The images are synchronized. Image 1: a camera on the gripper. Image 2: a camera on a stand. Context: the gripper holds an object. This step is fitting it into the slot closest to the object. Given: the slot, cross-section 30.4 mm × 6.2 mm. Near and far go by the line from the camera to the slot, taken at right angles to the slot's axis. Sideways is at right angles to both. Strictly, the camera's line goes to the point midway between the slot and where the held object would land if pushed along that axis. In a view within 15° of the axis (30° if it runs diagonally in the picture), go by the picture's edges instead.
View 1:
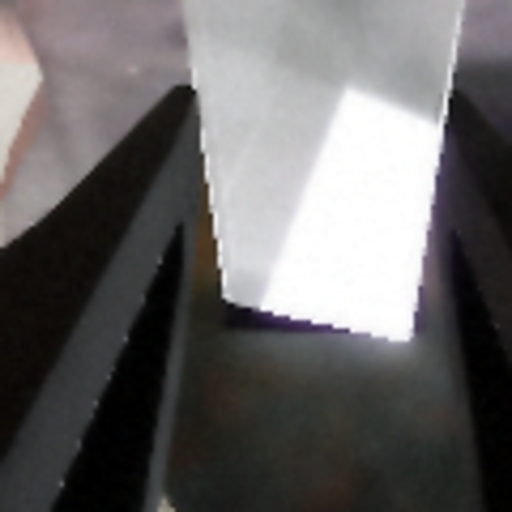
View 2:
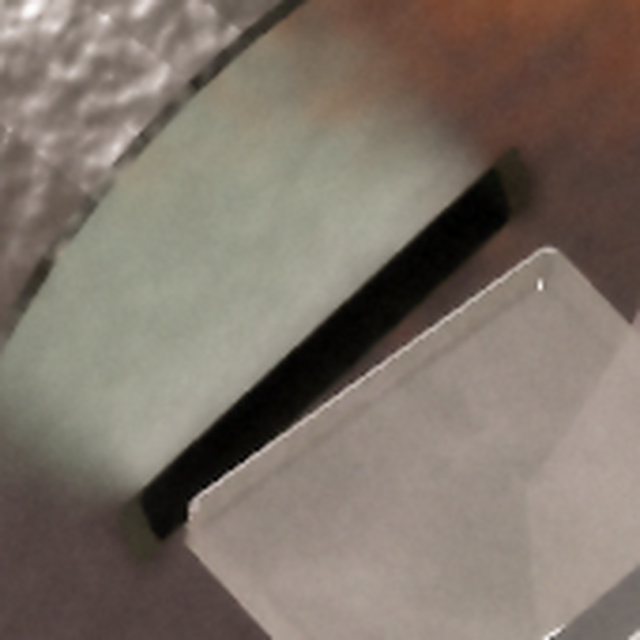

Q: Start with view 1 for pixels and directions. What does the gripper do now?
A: Tilt the object's rear end 5° to the left and 11° toward the bottom of the picture, pivoting on its leading end. Twist it 9° anticlockwise, as seen from its rear end. Then guide it straight in.
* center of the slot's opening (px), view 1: [319, 307]
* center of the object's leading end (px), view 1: [318, 305]
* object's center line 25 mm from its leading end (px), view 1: [318, 231]
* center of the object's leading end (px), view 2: [366, 388]
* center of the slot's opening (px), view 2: [327, 354]
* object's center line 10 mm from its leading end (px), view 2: [474, 503]
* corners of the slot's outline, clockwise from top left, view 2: [137, 496], [496, 164], [512, 216], [158, 545]
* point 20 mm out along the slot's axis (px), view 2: [556, 542]
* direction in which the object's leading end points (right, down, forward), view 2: [-0.65, -0.70, 0.31]
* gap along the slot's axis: 3.7 mm
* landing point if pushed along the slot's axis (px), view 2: [324, 354]
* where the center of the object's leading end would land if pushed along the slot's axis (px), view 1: [320, 309]
